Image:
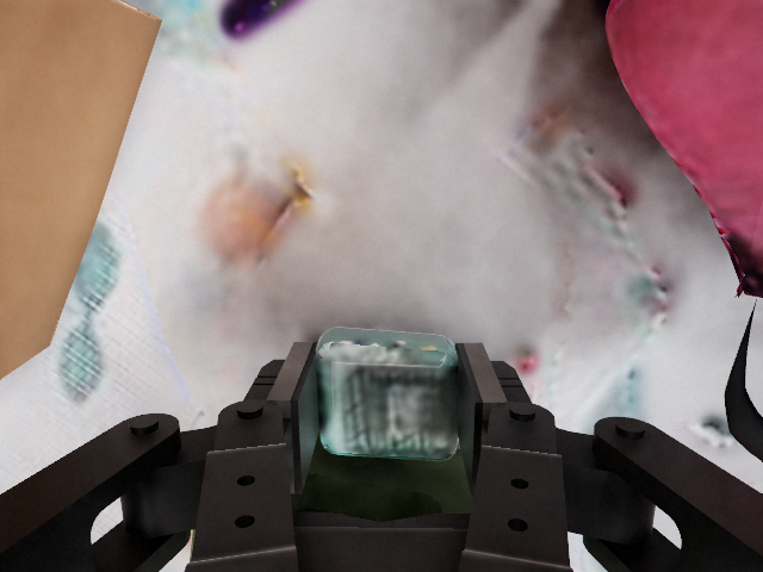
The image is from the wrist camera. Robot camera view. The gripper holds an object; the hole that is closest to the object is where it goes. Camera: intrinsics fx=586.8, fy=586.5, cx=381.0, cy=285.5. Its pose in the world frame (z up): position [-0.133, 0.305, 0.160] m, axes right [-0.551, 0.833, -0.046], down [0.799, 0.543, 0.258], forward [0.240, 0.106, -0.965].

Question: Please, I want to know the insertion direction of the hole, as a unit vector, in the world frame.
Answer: [0.92, 0.40, 0.00]

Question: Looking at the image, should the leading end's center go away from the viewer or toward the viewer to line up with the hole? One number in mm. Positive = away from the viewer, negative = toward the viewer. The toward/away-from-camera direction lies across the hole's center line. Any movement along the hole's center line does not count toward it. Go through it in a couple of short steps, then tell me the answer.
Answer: Leading end at (388, 448), hole at (366, 505)
Gap along the axis ≈ 6.8 mm
Pushed straight in, it lands at (383, 470)
Its miss has a component of 37.8 px away from the viewer
Scale that way ≈ 2.29 px/mm
Offset = 37.8 / 2.29 = 16.5 mm
Final answer: -16.5

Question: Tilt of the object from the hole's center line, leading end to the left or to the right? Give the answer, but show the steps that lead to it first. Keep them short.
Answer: Leading end at (388, 448)
30 mm back along its center line: (394, 342)
If it were straight, that would be at (409, 344)
The difference has a component of 14.1 px to the left
At about 3.95 px/mm, that's 14.1 / 3.95 = 3.6 mm
Its tail end leans asin(3.6 / 30) = 7° that way, so its leading end points to the right
Final answer: Right

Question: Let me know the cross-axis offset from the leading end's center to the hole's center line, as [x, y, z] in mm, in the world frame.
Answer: [1.4, -3.3, 16.3]

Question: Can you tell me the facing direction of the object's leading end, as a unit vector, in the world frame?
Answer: [0.86, 0.50, 0.00]

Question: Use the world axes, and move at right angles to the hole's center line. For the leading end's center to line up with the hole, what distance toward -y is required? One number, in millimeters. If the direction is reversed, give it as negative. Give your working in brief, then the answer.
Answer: Move to the right ≈ -2.6 mm, along [-0.40, 0.92, 0.06]
Move away from the viewer ≈ -16.5 mm, along [-0.02, 0.06, -1.00]
y: -2.6 × 0.92 + -16.5 × 0.06 = -3.4 mm
Final answer: +3.4

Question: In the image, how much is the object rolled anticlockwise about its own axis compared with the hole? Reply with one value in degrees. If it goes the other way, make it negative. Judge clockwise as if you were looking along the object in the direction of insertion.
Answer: +1
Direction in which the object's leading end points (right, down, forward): [-0.06, 0.96, 0.26]
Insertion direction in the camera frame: [-0.17, 0.95, 0.26]
